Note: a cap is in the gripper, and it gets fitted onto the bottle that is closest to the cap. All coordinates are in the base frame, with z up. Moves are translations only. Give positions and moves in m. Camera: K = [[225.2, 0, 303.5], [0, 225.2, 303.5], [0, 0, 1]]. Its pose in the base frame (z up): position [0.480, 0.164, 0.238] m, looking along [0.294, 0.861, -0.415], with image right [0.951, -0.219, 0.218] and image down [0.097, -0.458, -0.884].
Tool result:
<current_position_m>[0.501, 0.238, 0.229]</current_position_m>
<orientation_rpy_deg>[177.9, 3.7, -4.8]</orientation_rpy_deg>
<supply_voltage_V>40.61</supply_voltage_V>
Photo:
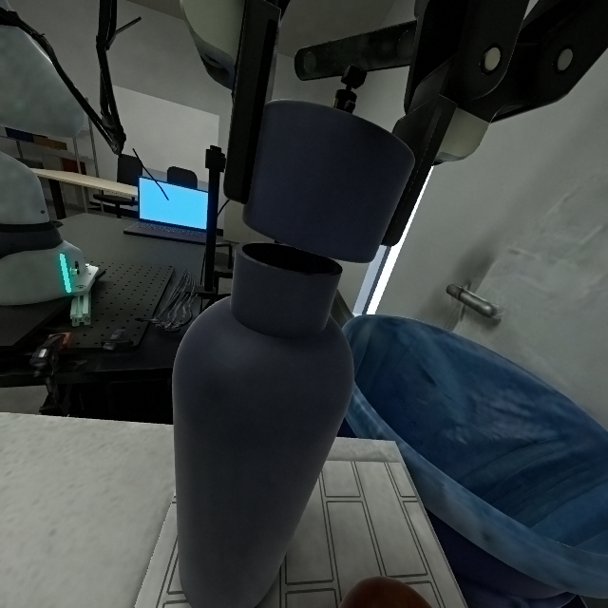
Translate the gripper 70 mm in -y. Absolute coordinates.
[0.501, 0.168, 0.229]
